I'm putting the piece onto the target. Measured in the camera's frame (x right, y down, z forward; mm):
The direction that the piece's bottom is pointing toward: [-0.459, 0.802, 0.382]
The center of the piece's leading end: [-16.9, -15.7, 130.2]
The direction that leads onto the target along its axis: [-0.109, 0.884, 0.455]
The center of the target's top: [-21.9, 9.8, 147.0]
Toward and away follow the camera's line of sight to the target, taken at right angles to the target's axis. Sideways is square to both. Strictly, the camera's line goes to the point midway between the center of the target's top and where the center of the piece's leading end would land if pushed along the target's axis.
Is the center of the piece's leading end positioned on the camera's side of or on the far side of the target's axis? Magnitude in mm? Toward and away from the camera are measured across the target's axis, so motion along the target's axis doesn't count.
camera's side, 3 mm
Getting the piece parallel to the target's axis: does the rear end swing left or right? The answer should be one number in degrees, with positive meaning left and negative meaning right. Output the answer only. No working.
21
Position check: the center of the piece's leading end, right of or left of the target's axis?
right
